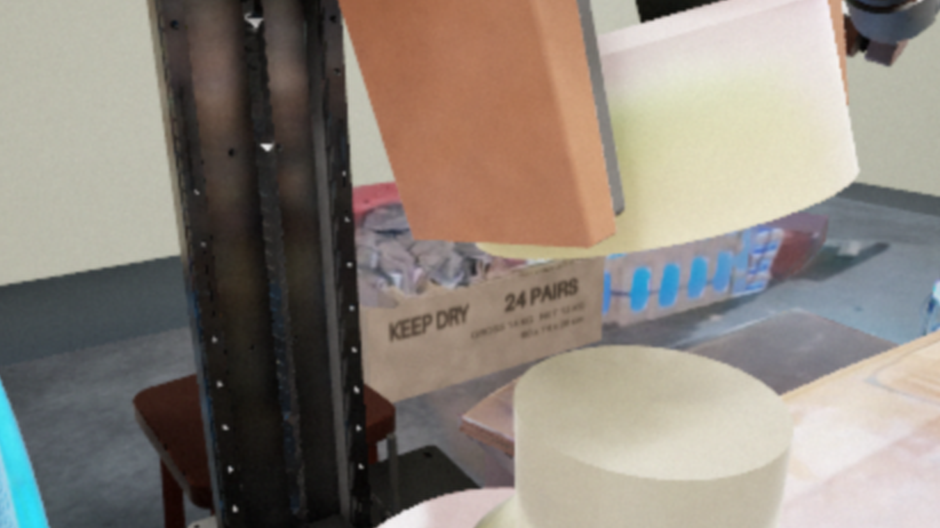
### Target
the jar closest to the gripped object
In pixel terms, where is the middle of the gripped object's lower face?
(648, 200)
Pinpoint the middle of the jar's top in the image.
(647, 401)
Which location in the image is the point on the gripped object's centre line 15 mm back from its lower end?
(625, 92)
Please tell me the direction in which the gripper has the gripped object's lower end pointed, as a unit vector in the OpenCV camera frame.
[0.27, 0.94, 0.19]
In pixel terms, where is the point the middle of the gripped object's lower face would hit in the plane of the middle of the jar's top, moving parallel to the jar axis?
(635, 394)
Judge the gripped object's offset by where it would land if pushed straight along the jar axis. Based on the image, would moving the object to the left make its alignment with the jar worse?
Yes
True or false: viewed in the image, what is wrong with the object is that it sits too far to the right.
False
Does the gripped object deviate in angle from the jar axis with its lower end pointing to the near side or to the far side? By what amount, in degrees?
0.5° to the near side
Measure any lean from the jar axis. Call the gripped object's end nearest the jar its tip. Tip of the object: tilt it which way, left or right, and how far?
14.6° to the left
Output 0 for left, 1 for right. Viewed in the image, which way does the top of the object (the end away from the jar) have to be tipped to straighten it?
1
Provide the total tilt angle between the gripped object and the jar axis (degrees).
14.6
